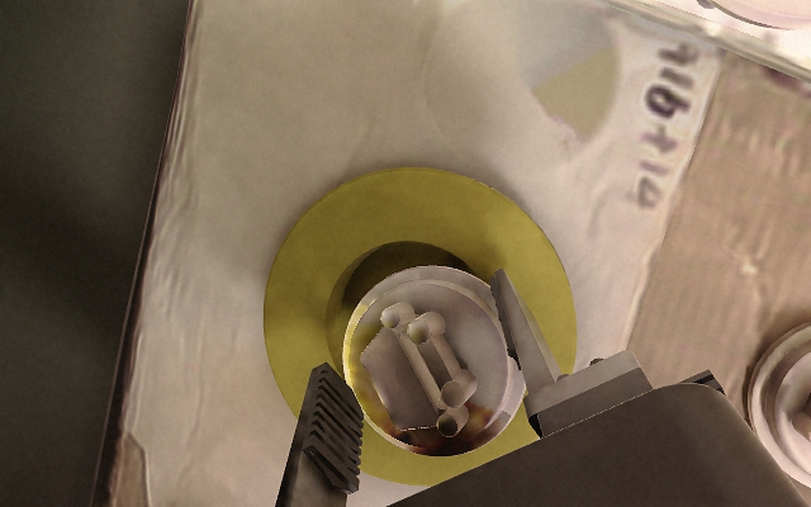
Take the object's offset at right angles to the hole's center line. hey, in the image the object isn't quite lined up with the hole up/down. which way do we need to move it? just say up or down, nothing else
up
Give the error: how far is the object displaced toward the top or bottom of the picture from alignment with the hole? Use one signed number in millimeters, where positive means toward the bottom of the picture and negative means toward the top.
+5.5 mm
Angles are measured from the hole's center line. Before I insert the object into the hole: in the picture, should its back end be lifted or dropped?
Dropped
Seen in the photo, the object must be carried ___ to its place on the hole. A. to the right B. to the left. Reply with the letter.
B
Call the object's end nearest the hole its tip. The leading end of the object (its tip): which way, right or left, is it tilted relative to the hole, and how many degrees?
Right, 2°
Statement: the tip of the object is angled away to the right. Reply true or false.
true
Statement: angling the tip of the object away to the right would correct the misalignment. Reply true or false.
false
